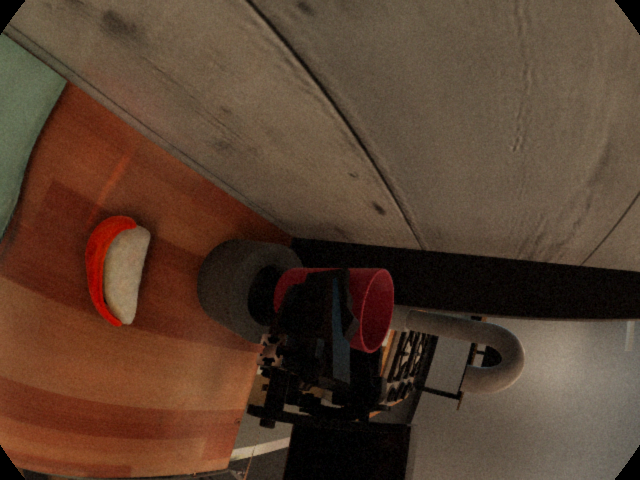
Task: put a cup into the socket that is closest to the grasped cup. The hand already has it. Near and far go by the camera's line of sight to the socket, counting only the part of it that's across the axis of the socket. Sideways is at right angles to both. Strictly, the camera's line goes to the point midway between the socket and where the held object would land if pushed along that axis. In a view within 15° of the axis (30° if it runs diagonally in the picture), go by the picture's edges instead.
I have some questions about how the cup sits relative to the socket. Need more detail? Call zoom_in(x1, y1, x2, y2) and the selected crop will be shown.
zoom_in(180, 190, 420, 430)
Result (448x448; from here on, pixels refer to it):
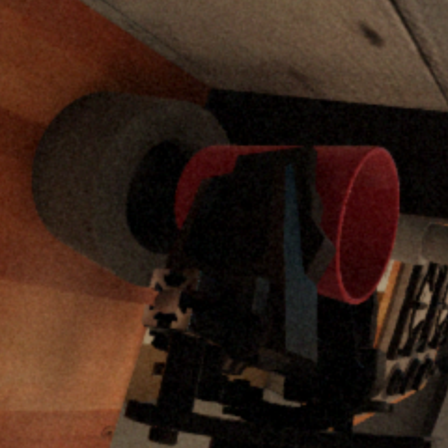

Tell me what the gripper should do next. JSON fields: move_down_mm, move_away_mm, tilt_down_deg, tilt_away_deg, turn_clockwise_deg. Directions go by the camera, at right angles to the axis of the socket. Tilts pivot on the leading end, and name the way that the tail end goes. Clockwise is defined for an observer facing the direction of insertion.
{"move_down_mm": 3.5, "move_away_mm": 2.6, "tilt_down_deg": 4, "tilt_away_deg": -1, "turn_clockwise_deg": 0}
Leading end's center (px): [210, 197]
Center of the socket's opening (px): [173, 197]
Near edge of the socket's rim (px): [129, 183]
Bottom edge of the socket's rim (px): [156, 253]
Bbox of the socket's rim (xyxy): [125, 138, 214, 254]
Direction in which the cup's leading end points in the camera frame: [-0.82, -0.02, 0.58]

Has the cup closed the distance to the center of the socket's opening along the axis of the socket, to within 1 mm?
No
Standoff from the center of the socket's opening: 18.4 mm
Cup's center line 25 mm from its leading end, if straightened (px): [274, 216]
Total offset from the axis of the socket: 4.3 mm
